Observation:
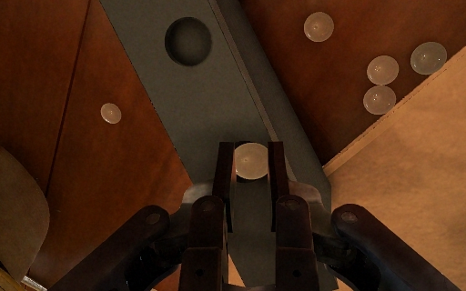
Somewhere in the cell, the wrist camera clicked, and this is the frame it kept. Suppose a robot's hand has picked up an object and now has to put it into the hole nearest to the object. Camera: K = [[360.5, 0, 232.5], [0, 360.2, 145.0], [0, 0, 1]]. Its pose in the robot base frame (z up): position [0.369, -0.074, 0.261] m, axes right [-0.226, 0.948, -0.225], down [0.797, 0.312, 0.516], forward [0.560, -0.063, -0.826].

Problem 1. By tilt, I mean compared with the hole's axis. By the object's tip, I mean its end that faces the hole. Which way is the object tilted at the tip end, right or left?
Left
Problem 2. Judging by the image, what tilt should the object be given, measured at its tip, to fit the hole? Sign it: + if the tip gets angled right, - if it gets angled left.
8°
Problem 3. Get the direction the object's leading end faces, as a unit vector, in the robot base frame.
[-0.03, -0.18, -0.98]
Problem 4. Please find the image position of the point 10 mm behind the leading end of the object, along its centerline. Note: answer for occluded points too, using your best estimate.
(251, 169)
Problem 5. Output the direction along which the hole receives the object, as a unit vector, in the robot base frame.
[0.30, -0.02, -0.95]
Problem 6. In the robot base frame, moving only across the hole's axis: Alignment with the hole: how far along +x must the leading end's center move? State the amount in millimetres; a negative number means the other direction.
5.5
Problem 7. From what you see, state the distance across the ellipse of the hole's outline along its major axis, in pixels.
45
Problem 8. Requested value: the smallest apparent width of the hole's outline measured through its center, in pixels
42
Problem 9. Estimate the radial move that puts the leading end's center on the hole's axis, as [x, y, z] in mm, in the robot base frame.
[5.5, -2.2, 1.8]
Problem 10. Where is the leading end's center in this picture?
(251, 156)
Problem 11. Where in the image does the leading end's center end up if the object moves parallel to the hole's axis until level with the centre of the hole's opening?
(252, 153)
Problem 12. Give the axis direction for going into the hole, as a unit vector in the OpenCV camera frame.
[0.12, -0.26, 0.96]
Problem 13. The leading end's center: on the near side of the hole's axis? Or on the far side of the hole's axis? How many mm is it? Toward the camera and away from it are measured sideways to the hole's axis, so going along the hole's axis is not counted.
5.7 mm to the near side
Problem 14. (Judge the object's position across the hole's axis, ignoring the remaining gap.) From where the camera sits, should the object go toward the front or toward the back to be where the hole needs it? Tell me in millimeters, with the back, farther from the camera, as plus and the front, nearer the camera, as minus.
+5.7 mm
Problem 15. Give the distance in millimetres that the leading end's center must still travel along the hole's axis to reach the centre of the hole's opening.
5.3 mm
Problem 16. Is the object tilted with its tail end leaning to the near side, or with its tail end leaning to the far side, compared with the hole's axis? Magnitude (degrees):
20 degrees to the far side
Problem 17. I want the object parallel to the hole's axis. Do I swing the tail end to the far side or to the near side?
Near side
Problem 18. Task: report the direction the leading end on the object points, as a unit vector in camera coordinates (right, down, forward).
[0.06, -0.59, 0.81]
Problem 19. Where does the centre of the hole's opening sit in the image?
(244, 162)
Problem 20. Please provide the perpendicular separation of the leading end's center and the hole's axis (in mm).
6.2
